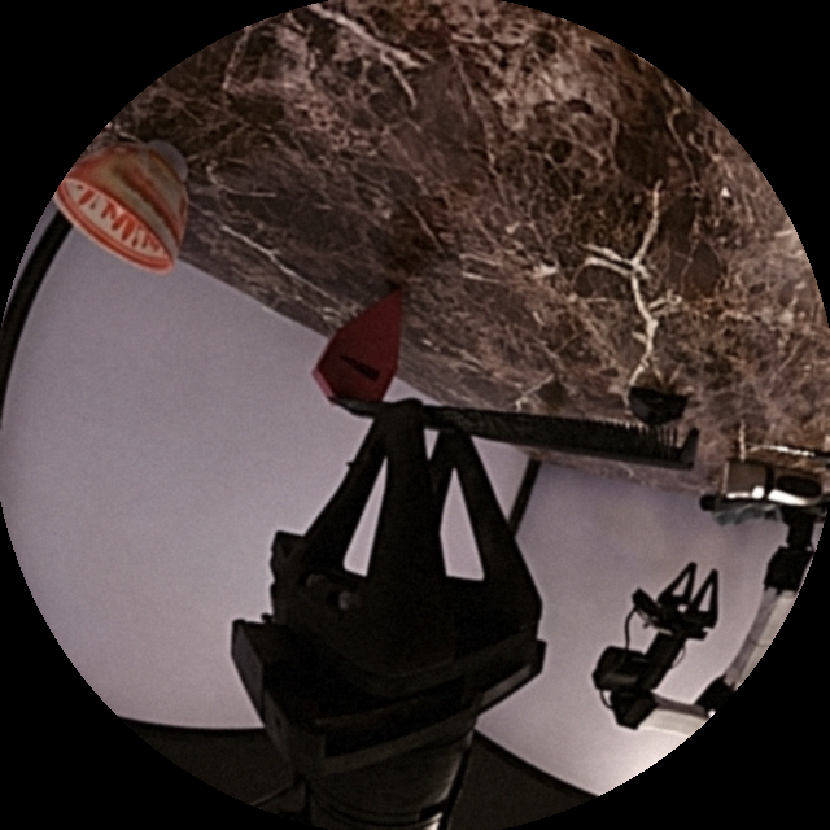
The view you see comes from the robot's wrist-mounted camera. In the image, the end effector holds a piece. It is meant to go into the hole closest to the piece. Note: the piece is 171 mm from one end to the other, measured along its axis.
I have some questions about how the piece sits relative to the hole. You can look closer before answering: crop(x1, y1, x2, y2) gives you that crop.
crop(280, 350, 440, 510)
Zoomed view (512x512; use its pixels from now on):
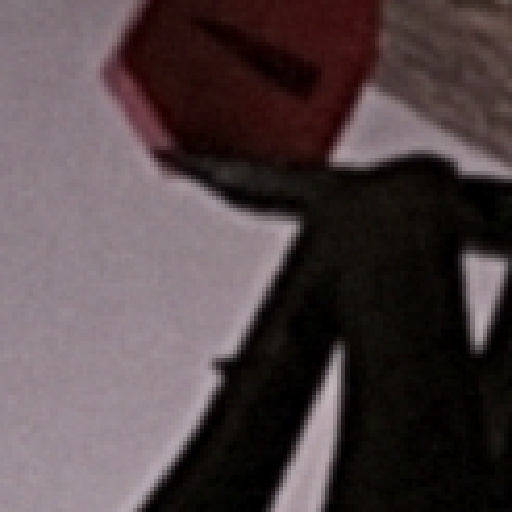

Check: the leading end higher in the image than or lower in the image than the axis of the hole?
lower

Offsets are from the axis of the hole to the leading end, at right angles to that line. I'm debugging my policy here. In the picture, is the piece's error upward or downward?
Downward

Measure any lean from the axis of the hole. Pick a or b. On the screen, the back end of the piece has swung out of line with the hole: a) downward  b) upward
a

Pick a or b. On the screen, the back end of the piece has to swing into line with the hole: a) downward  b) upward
b

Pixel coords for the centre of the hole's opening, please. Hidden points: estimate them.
(255, 53)

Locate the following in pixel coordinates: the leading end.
(202, 179)

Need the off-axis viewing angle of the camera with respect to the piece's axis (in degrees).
22.3

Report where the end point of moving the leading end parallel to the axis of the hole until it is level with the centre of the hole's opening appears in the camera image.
(199, 179)

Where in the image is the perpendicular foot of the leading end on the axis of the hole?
(259, 51)
